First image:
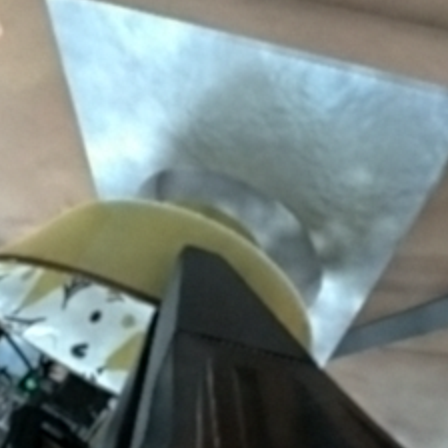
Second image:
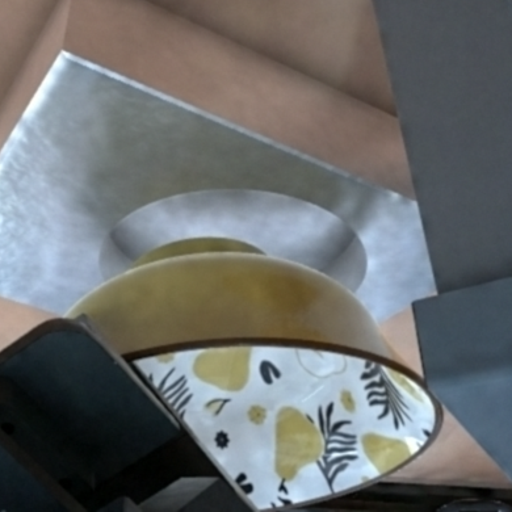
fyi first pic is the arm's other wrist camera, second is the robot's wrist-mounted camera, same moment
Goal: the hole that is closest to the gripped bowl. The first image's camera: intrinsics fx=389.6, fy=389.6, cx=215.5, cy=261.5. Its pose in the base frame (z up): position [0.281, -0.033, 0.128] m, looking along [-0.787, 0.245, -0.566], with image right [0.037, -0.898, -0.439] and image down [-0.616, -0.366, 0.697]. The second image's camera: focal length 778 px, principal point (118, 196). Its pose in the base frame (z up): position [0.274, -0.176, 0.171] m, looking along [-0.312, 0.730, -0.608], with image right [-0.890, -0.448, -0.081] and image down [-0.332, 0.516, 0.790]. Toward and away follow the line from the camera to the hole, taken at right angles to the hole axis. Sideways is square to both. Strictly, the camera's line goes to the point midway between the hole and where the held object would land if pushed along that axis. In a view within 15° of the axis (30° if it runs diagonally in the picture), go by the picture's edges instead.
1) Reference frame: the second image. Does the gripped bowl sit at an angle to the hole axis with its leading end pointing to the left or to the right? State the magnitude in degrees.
7° left
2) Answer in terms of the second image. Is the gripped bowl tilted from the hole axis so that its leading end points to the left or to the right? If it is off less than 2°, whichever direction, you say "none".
Left
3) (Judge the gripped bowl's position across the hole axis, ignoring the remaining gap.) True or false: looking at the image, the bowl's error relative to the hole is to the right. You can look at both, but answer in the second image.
False
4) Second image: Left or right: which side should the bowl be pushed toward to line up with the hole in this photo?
right
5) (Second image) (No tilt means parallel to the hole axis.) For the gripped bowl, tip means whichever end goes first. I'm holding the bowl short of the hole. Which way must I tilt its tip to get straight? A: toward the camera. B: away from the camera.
A
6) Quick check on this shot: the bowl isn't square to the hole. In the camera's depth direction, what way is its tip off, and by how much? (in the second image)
Away from the camera, 2°
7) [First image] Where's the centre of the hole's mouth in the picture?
(220, 255)
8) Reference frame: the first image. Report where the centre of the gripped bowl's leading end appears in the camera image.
(205, 244)
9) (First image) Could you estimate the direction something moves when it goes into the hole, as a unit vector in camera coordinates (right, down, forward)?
[0.44, -0.70, 0.57]
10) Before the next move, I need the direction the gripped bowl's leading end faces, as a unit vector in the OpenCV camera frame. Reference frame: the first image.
[0.36, -0.78, 0.52]
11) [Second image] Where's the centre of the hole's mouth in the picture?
(229, 270)
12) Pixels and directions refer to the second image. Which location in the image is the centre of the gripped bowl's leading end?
(199, 281)
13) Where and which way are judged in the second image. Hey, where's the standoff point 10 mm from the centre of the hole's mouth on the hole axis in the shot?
(230, 297)
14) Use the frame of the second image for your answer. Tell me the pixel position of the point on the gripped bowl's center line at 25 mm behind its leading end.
(207, 349)
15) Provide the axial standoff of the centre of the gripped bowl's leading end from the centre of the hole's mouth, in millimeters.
4.2
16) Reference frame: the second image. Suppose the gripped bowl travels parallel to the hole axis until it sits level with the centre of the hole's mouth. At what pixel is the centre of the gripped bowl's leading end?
(199, 270)
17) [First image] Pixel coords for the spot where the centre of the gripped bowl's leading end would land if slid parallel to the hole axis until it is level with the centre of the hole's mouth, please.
(209, 237)
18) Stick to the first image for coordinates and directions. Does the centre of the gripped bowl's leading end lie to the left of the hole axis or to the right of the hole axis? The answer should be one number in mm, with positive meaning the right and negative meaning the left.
-7.7
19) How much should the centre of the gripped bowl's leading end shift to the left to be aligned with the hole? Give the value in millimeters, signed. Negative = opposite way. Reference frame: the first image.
-7.7
